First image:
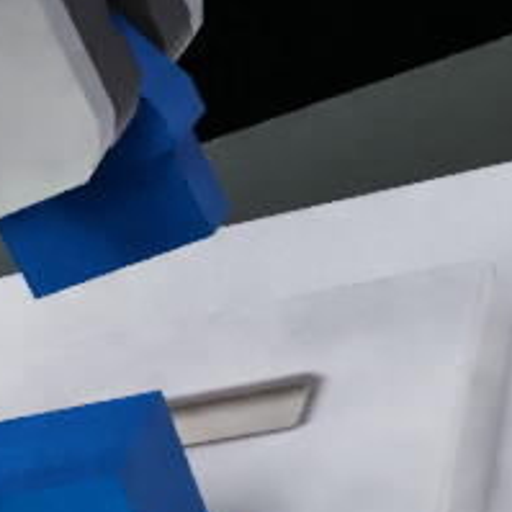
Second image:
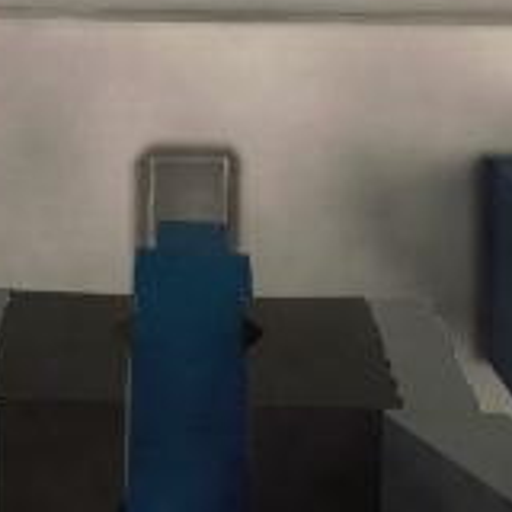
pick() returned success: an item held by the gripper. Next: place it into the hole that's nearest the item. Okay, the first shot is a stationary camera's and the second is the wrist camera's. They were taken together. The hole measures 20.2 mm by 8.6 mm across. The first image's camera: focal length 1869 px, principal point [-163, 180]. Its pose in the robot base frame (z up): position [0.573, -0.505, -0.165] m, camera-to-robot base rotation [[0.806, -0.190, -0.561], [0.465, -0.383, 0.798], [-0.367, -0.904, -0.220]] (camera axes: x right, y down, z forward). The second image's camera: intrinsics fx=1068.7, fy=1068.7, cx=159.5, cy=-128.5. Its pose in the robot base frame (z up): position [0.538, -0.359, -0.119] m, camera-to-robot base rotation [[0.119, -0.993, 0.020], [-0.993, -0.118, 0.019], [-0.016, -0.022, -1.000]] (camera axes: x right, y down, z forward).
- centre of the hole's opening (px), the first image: [194, 420]
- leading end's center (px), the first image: [132, 255]
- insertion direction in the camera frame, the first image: [0.37, 0.90, 0.22]
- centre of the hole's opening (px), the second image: [188, 252]
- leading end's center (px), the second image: [191, 314]
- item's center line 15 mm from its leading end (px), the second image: [191, 415]
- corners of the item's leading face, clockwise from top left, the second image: [157, 219], [228, 220], [225, 408], [156, 406]
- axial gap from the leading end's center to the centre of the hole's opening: 16.7 mm
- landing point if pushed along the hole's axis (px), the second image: [189, 253]
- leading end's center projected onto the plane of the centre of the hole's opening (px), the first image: [193, 421]
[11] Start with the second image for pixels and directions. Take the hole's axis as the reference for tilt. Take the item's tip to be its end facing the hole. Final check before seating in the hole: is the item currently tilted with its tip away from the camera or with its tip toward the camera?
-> It is tilted with its tip 7° toward the camera.
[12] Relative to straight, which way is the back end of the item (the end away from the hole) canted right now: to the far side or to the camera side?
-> Far side
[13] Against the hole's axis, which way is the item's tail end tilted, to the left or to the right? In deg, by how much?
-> 1° left
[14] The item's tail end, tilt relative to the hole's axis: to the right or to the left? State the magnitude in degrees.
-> 1° left
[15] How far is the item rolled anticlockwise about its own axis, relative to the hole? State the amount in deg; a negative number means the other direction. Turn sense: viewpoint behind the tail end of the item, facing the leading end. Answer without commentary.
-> 0
